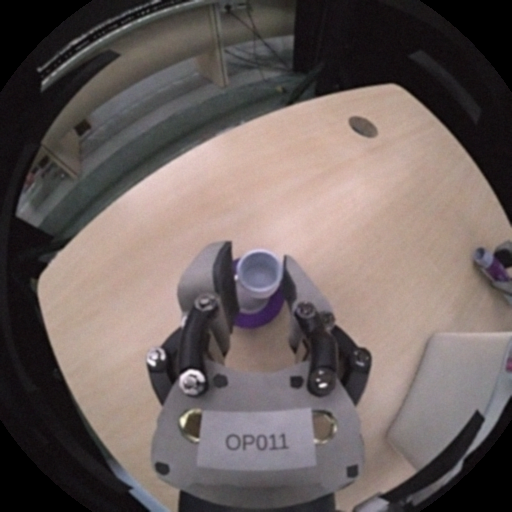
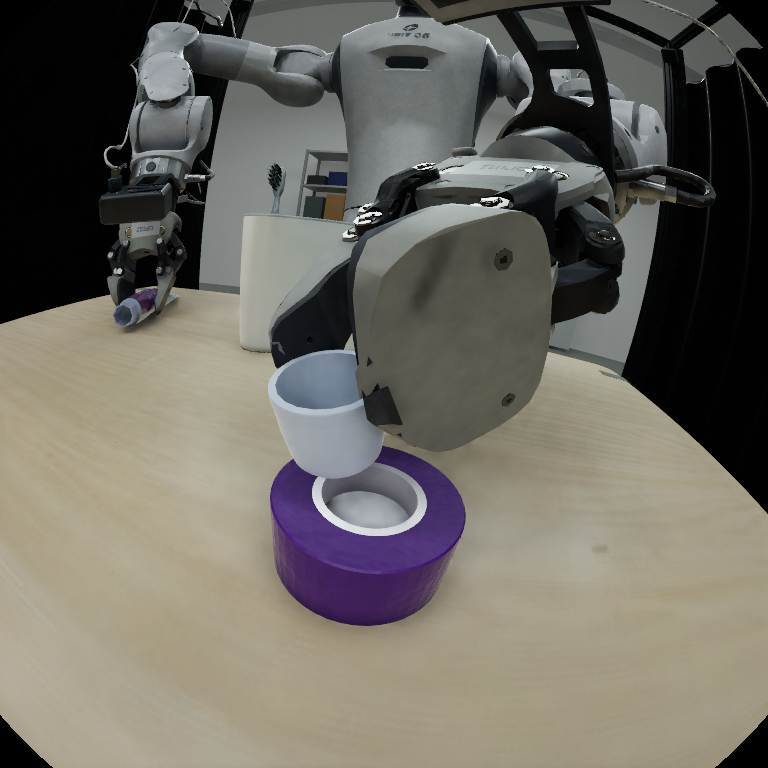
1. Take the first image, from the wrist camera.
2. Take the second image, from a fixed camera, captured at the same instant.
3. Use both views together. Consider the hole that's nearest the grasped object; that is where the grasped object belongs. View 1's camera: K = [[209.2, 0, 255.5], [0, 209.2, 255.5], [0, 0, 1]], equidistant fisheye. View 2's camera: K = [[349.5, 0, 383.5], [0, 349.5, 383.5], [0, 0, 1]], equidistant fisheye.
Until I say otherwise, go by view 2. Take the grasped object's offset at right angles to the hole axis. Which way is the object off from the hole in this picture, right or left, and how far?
Left, 11.0 mm
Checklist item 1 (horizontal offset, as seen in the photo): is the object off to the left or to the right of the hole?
Left
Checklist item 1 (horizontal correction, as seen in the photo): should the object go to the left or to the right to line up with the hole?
Right
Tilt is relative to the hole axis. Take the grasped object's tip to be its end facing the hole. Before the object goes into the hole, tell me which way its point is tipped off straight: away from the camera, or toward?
Away
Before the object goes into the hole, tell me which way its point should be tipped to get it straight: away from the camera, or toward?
Toward
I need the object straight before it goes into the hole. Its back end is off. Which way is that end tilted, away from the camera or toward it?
Toward the camera.
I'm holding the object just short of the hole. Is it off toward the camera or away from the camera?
It's off away from the camera.
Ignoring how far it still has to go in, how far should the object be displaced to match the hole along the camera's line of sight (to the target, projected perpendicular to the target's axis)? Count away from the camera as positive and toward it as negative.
-1.7 mm
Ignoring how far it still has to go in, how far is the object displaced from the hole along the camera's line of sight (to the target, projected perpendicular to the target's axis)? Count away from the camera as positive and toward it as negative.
+1.7 mm
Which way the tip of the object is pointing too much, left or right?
It points too much to the right.
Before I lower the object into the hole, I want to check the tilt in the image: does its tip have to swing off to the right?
No
